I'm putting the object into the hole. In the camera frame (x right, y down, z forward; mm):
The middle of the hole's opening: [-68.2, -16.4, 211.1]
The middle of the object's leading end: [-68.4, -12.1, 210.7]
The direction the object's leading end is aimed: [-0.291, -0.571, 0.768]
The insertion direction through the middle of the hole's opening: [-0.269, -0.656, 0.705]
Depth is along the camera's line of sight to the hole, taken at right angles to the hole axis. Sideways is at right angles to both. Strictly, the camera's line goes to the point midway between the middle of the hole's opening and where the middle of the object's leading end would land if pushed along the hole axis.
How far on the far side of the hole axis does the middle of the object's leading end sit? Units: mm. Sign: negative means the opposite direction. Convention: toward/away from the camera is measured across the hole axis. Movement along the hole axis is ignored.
3

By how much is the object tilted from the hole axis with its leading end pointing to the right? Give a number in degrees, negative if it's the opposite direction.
-0.4

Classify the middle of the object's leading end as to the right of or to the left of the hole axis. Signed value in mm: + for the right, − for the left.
-1

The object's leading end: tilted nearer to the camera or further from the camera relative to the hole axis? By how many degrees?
further, 6.1°
